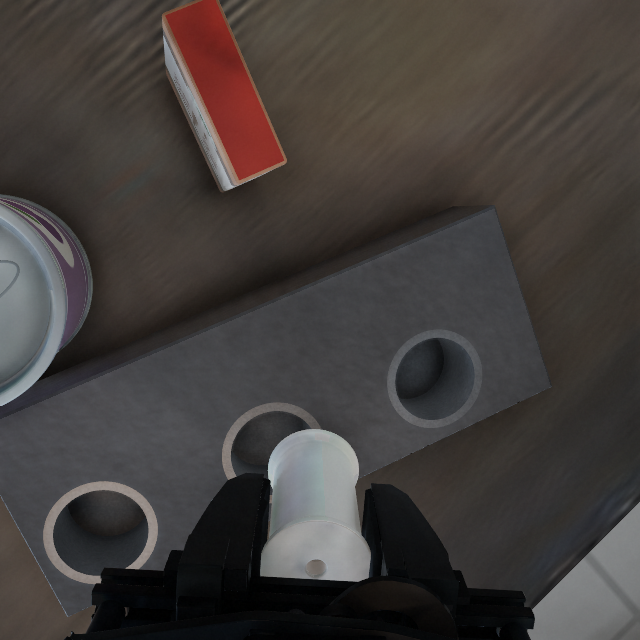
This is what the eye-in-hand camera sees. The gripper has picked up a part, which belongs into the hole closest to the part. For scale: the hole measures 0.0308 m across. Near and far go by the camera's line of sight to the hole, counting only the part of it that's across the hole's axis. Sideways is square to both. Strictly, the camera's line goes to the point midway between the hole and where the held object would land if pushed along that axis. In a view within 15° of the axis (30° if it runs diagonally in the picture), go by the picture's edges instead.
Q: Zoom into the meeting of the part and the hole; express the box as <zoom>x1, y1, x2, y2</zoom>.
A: <zoom>160, 350, 450, 640</zoom>
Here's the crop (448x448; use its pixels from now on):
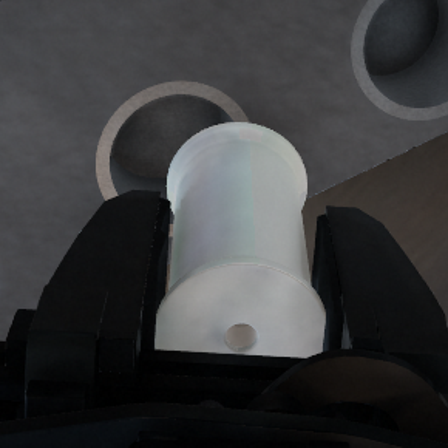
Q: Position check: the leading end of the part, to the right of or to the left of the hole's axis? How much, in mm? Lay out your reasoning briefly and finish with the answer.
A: Leading end at (236, 183), hole at (177, 159)
Gap along the axis ≈ 18.7 mm
Pushed straight in, it lands at (220, 153)
Its miss has a component of 41.5 px to the right
Scale that way ≈ 4.41 px/mm
Offset = 41.5 / 4.41 = 9.4 mm
Final answer: 9.4 mm right
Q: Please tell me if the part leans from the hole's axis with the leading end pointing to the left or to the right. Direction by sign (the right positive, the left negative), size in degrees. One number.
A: 14
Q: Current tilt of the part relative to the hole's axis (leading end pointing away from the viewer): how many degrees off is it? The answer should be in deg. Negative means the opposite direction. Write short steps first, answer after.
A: Leading end at (236, 183)
30 mm back along its center line: (239, 271)
If it were straight, that would be at (270, 245)
The difference has a component of 11.7 px away from the viewer
At about 4.96 px/mm, that's 11.7 / 4.96 = 2.4 mm
Its tail end leans asin(2.4 / 30) = 5° that way, so its leading end points toward the viewer
Final answer: -5
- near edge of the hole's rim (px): (149, 101)
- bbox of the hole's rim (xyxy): [109, 94, 243, 223]
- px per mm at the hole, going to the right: 4.4
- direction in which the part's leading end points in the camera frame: [-0.03, -0.32, 0.95]
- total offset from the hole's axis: 10.0 mm
